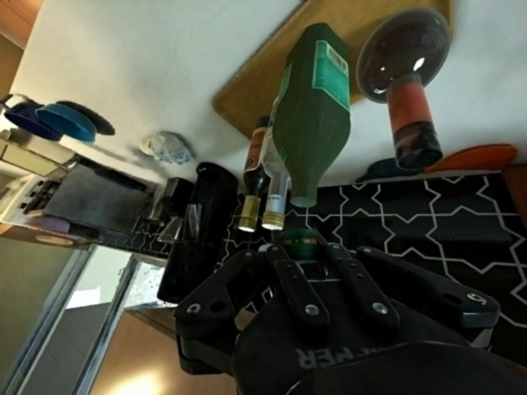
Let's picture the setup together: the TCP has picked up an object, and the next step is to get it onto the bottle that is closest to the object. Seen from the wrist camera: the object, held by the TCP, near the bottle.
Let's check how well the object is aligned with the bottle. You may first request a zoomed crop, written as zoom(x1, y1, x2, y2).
zoom(250, 160, 370, 280)
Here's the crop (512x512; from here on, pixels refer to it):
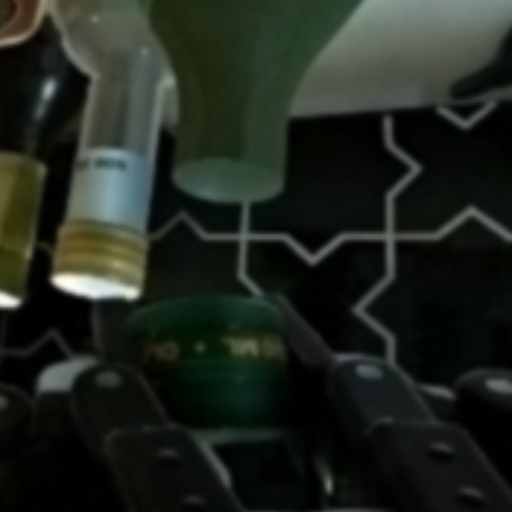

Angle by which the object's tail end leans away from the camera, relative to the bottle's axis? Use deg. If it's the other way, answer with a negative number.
0

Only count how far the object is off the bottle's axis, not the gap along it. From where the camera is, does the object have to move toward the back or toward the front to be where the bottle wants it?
back

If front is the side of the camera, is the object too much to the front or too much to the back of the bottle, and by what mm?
Too much to the front, 9 mm.

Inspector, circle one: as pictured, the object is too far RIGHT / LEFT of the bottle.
Left

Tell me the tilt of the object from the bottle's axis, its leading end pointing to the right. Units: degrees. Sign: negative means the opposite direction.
-11
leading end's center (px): (200, 315)
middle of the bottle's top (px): (226, 182)
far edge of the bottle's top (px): (224, 202)
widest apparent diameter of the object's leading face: 156 px
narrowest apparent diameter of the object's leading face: 36 px
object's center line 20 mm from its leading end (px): (211, 420)
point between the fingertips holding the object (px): (184, 335)
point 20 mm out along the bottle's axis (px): (219, 265)
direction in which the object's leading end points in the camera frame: [-0.02, -0.90, 0.43]
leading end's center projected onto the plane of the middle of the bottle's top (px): (215, 164)
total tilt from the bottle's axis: 11°
